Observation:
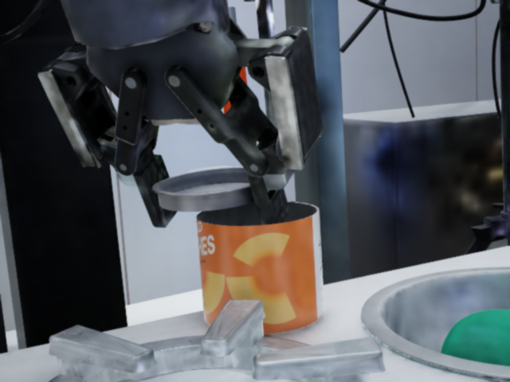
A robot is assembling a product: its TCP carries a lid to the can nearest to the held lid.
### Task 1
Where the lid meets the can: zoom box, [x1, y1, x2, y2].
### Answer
[60, 20, 360, 320]
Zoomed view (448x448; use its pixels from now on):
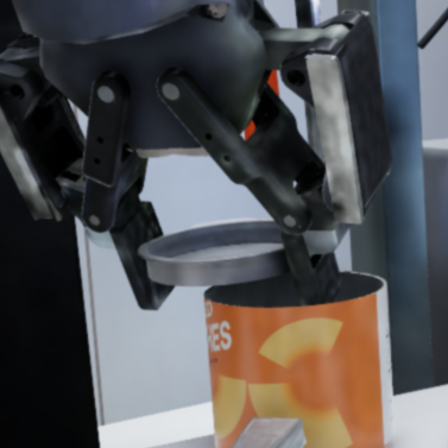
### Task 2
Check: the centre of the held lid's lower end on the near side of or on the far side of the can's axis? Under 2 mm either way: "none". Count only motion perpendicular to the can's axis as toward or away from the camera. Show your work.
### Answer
Lower end at [230, 264], can at [295, 288]
Gap along the axis ≈ 6.8 mm
Pushed straight in, it lands at [232, 282]
Its miss has a component of 10.3 px to the far side
Scale that way ≈ 0.53 px/mm
Offset = 10.3 / 0.53 = 19.4 mm
Answer: Far side
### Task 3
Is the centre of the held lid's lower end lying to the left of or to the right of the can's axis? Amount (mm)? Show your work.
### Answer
Lower end at [230, 264], can at [295, 288]
Gap along the axis ≈ 6.8 mm
Pushed straight in, it lands at [232, 282]
Its miss has a component of 62.6 px left
Scale that way ≈ 2.78 px/mm
Offset = 62.6 / 2.78 = 22.5 mm
Answer: Left, 22.5 mm
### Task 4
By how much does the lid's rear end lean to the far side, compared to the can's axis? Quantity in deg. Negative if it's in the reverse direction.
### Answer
-3
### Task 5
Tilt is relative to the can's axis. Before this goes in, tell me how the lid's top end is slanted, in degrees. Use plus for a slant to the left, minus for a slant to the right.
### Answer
+3°
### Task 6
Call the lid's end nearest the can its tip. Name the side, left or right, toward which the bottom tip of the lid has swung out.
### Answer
right
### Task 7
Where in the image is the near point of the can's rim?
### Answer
[299, 307]
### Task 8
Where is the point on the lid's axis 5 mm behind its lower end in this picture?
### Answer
[229, 251]
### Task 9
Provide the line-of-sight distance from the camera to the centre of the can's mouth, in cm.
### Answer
40.4 cm
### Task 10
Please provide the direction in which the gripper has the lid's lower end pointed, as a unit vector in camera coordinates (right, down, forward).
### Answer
[0.11, 0.97, 0.22]
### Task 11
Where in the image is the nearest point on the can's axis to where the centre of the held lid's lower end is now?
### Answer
[294, 269]
